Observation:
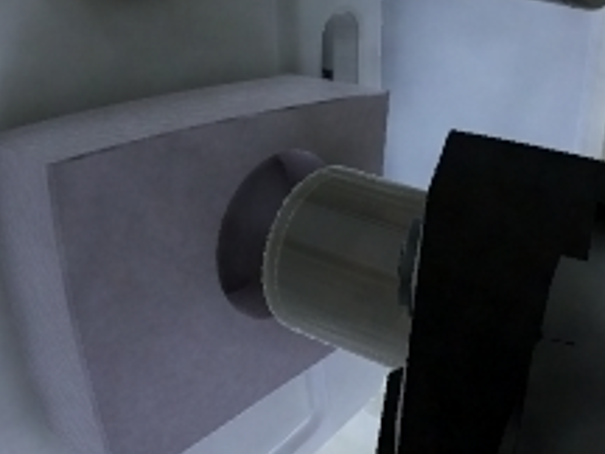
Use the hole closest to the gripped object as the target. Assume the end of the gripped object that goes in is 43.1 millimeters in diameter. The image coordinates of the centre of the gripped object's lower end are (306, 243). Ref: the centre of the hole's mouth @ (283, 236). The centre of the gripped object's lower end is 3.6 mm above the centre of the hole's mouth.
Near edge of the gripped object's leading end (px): (266, 228)
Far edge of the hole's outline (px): (330, 253)
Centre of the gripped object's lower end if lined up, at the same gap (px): (293, 239)
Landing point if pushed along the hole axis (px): (296, 240)
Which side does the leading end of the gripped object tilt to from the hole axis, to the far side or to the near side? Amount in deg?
Near side, 9°
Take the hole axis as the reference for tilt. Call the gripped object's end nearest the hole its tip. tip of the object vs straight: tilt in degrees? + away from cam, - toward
-9°
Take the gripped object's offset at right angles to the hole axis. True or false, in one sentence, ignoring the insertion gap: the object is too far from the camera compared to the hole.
True, it is too far from the camera.
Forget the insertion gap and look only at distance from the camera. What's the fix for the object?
Move it toward the camera.
